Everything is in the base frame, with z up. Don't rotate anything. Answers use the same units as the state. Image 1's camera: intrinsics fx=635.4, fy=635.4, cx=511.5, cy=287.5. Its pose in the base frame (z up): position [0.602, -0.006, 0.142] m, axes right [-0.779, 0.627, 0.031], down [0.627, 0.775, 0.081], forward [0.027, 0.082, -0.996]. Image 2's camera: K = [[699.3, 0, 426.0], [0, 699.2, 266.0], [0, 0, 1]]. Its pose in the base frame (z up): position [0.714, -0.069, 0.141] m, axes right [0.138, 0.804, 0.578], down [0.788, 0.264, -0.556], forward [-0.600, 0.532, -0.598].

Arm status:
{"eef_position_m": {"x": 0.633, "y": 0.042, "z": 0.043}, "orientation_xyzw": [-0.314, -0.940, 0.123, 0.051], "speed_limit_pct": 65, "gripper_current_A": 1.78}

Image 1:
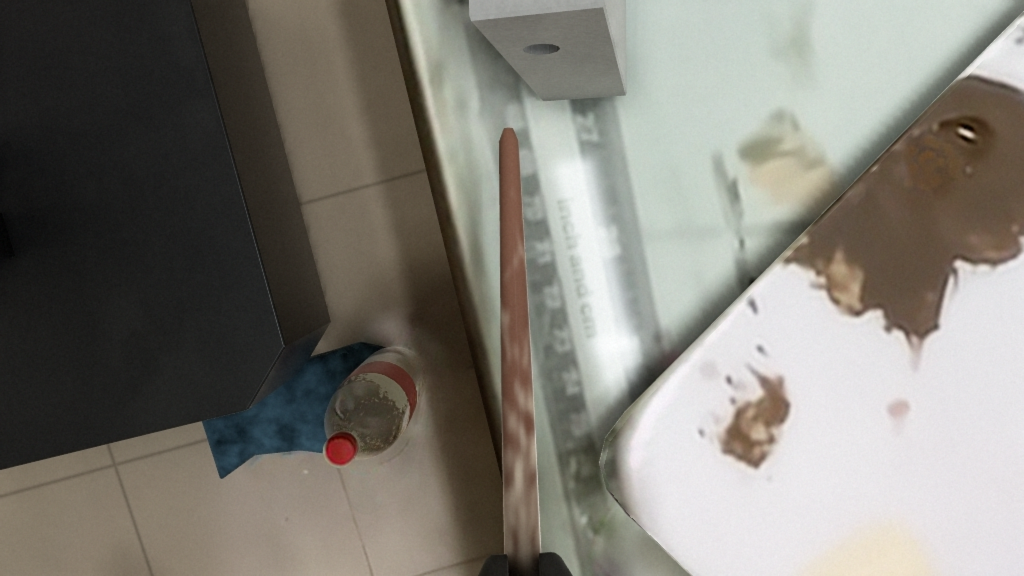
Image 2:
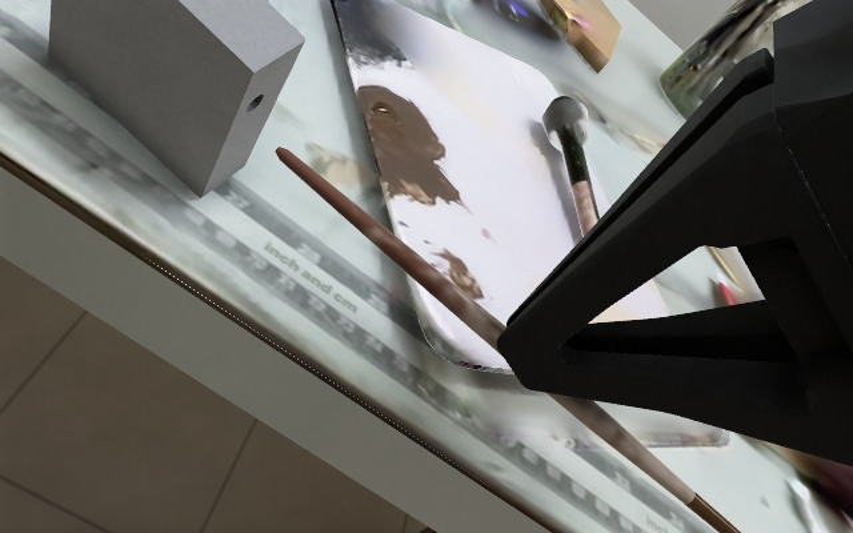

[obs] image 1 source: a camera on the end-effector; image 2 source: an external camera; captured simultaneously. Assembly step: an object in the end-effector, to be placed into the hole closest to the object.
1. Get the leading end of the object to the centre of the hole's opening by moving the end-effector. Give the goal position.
{"x": 0.621, "y": 0.036, "z": 0.044}
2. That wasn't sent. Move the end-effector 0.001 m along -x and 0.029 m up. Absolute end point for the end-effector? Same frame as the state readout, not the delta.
{"x": 0.632, "y": 0.042, "z": 0.072}
